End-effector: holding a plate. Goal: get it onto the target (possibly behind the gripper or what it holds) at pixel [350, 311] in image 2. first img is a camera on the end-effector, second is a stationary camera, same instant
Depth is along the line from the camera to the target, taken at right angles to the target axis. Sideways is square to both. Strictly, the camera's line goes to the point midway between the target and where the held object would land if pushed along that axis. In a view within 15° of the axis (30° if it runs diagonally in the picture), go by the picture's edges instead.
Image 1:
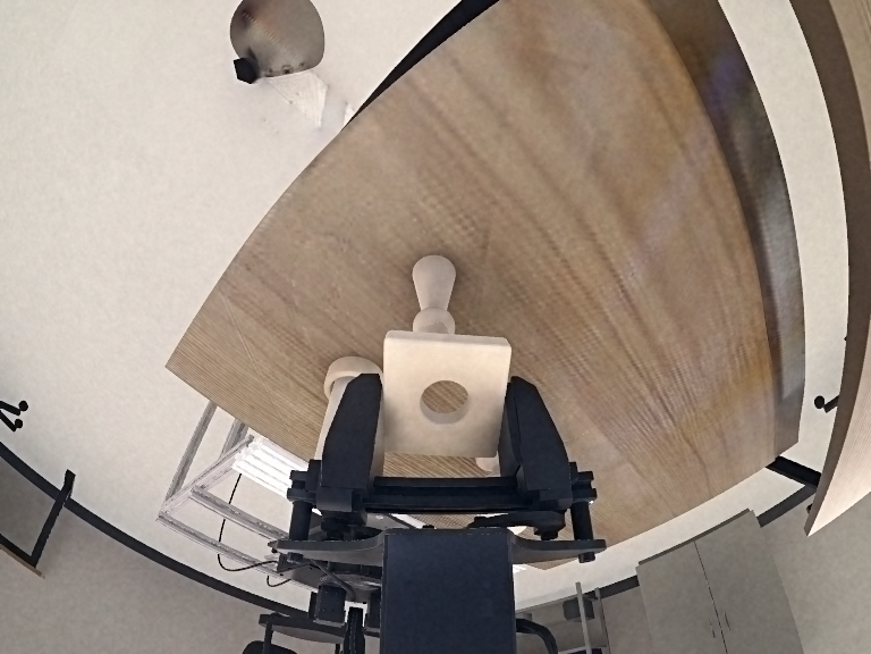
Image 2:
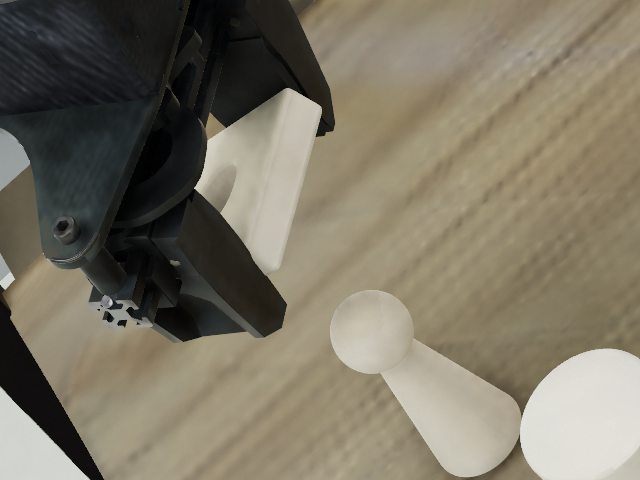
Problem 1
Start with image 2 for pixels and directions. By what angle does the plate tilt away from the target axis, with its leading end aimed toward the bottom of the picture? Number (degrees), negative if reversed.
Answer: -14
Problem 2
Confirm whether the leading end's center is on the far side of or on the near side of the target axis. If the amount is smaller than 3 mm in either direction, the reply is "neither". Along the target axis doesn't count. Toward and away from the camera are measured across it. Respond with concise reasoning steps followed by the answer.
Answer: Image 2: leading end at (249, 219), target at (350, 311)
Image 1: leading end at (443, 391), target at (433, 340)
Let g be the gap along the axis, d the offset away from image 2's camera, and s the offset downward in image 2
s ≈ 0.6 mm
In image 2 it looks 30.9 mm out along the axis: 0.74 g + 0.67 d = 30.9
In image 1 it looks 19.0 mm out along the axis: 0.63 g - 0.57 d - 0.53 s = 19.0
Solving: g = 36.2 mm, d = 6.1 mm
So: Far side
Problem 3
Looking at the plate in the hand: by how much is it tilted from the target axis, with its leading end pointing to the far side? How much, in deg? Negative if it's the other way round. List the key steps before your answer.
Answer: If it were straight, the plate would be seen about 52° from end-on
It's seen about 68° from end-on
Its back end leans 68 - 52 = 16° to the far side, so its leading end points to the near side
So: -16
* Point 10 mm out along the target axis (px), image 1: (433, 355)
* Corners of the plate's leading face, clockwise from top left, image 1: (387, 329), (507, 335), (493, 444), (385, 439)
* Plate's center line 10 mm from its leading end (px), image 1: (444, 403)
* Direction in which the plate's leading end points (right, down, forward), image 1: [-0.01, -0.27, 0.96]
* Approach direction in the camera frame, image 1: [0.00, -0.60, 0.80]
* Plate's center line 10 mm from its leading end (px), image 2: (212, 199)
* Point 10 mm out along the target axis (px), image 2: (326, 289)
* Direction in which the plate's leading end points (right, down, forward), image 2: [0.80, 0.44, 0.40]
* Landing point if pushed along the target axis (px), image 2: (335, 301)
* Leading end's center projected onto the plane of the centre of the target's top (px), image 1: (442, 332)
